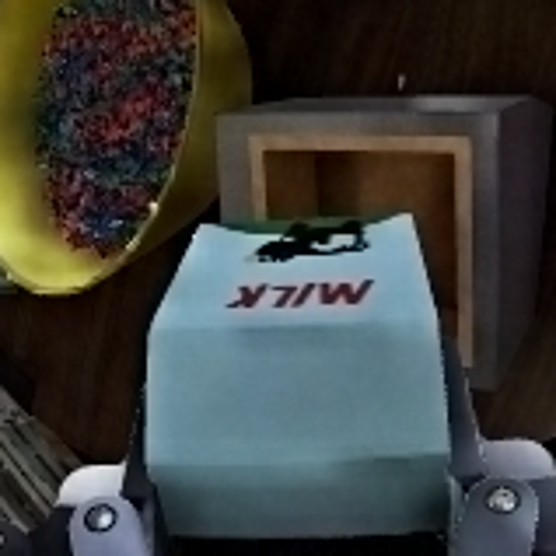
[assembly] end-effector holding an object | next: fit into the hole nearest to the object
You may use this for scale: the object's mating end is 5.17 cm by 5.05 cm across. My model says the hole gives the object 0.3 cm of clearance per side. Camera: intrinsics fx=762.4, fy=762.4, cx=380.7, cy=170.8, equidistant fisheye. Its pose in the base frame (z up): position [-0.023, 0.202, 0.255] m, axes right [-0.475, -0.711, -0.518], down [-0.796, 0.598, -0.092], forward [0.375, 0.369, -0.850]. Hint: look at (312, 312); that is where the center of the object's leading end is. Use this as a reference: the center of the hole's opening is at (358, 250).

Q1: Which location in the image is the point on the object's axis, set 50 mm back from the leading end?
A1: (305, 429)

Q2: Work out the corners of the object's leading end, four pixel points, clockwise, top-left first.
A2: (199, 223), (412, 212), (417, 390), (223, 399)

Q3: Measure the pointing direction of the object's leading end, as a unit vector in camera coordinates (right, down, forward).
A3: [-0.05, -0.28, 0.96]

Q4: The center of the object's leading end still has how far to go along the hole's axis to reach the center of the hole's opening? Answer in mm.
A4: 29.8 mm

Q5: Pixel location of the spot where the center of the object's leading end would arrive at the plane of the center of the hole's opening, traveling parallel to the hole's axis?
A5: (357, 278)

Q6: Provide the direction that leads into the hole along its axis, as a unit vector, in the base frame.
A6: [0.31, 0.00, -0.95]

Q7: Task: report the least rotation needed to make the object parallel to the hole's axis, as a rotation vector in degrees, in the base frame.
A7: [-13, 20, -4]

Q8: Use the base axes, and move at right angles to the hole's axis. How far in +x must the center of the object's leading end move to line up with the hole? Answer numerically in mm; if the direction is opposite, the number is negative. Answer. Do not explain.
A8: 5.9

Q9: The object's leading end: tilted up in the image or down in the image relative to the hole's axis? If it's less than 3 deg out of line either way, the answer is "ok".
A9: up

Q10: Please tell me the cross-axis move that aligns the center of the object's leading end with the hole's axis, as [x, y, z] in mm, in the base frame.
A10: [5.9, -5.9, 1.9]

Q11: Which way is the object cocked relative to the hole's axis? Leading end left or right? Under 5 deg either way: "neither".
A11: left

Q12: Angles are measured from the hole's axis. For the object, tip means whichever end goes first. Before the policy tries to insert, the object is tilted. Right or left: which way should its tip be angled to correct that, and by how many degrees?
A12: Right, 23 degrees

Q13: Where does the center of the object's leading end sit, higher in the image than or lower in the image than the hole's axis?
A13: lower

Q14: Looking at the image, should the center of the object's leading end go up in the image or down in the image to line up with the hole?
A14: up
